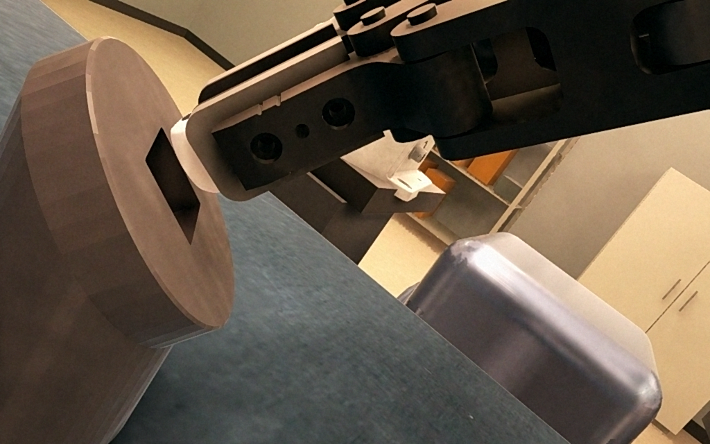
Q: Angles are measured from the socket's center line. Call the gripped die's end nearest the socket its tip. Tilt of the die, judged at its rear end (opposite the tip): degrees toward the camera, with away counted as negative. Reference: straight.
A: 3°
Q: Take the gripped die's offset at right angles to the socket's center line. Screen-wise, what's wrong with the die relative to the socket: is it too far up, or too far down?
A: It's too far up on the screen.
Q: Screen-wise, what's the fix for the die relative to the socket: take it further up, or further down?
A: Take it further down on the screen.
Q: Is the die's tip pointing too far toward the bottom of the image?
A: Yes
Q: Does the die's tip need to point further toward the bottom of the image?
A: No
